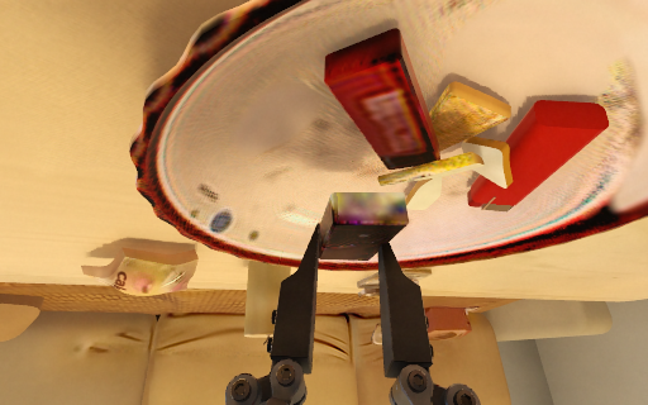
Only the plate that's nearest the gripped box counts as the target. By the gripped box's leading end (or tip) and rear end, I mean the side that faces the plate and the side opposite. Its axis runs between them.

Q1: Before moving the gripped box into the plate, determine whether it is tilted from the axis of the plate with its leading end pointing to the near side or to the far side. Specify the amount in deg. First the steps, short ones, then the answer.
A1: Leading end at [353, 216]
10 mm back along its center line: [355, 238]
If it were straight, that would be at [354, 238]
The difference has a component of 0.1 px to the near side
At about 0.82 px/mm, that's 0.1 / 0.82 = 0.1 mm
Its rear end leans asin(0.1 / 10) = 1° that way, so its leading end points to the far side
Answer: 1 degree to the far side

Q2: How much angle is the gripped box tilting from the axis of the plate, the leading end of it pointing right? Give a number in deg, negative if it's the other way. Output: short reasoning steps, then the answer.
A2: Leading end at [353, 216]
10 mm back along its center line: [355, 238]
If it were straight, that would be at [354, 238]
The difference has a component of 0.1 px right
At about 2.39 px/mm, that's 0.1 / 2.39 = 0.0 mm
Its rear end leans asin(0.0 / 10) = 0° that way
Answer: 0

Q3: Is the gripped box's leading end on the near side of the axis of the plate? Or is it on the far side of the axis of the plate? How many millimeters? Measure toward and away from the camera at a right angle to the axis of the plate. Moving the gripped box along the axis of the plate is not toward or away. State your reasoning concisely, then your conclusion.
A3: Leading end at [353, 216], plate at [417, 211]
Gap along the axis ≈ 4.9 mm
Pushed straight in, it lands at [352, 206]
Its miss has a component of 12.6 px to the near side
Scale that way ≈ 0.89 px/mm
Offset = 12.6 / 0.89 = 14.2 mm
Answer: 14.2 mm to the near side

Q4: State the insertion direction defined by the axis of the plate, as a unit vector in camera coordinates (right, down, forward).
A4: [-0.04, -0.90, 0.43]

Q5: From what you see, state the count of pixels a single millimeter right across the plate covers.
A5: 2.2

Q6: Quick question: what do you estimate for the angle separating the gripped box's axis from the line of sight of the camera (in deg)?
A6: 67
